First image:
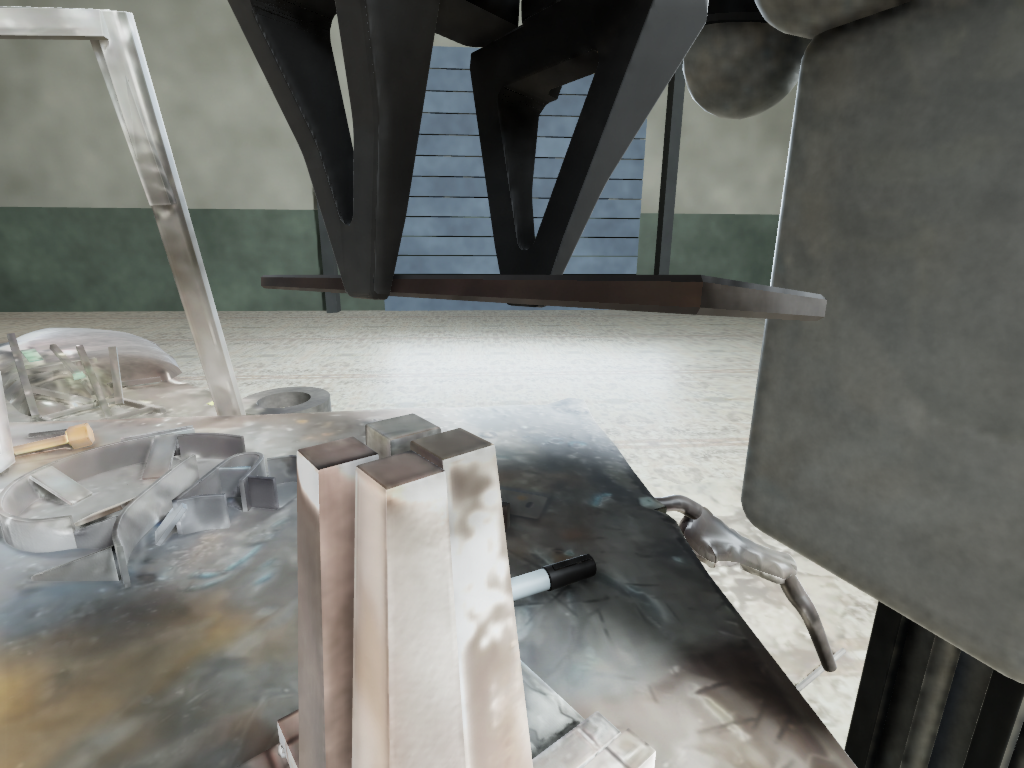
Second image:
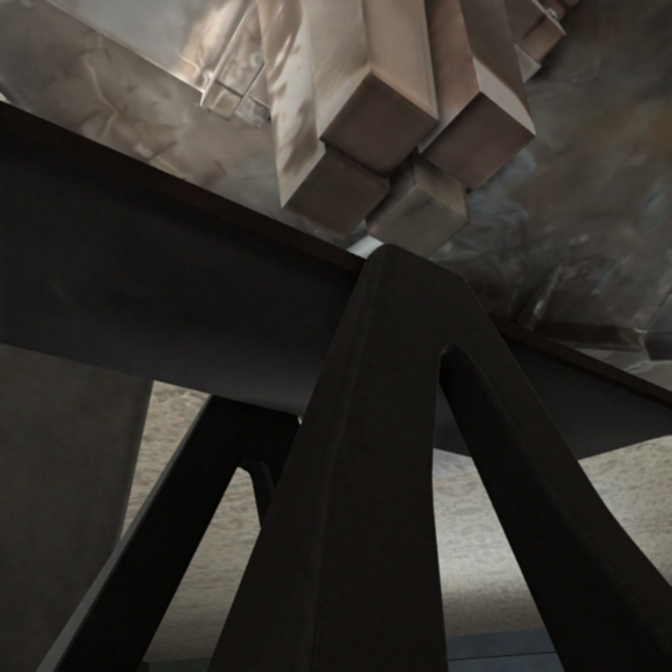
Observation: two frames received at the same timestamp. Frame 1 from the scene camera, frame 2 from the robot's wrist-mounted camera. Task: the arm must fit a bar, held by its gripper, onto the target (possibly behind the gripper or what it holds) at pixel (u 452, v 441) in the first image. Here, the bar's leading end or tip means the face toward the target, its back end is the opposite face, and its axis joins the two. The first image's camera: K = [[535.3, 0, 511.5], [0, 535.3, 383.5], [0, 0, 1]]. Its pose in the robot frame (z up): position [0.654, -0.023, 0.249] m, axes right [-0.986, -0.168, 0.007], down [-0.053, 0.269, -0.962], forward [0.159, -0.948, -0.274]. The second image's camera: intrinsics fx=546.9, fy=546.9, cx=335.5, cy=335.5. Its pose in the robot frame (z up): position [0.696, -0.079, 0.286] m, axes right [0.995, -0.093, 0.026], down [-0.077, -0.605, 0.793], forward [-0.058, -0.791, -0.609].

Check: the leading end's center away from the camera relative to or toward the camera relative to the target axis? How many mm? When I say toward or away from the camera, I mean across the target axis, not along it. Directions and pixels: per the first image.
Toward, 2.2 mm

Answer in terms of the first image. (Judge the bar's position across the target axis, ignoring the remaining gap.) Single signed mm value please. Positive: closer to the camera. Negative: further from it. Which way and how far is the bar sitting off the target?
2.2

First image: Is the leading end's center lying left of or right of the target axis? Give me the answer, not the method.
Right

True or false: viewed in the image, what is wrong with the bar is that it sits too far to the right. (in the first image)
True

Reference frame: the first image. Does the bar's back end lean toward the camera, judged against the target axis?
No

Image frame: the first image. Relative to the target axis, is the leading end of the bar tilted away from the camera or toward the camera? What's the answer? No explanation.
Toward

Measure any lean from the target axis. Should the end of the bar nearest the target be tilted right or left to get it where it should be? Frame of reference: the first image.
right

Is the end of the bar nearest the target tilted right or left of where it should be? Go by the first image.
left

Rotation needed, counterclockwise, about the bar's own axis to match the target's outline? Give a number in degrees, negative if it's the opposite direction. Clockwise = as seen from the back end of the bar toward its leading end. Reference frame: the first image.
-1
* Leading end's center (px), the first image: [453, 299]
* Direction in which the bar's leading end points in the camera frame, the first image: [-0.06, 0.99, 0.15]
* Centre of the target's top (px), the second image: [334, 200]
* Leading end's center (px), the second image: [329, 343]
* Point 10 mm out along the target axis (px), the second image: [336, 233]
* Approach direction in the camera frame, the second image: [-0.03, -0.79, 0.61]
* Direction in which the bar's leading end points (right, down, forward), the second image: [-0.01, -0.87, 0.50]
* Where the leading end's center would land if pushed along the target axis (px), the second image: [325, 194]
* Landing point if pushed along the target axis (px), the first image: [456, 444]

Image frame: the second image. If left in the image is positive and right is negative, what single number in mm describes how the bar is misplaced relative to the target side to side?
+1.8 mm

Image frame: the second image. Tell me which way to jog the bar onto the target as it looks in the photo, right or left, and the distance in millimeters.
Right, 1.8 millimeters
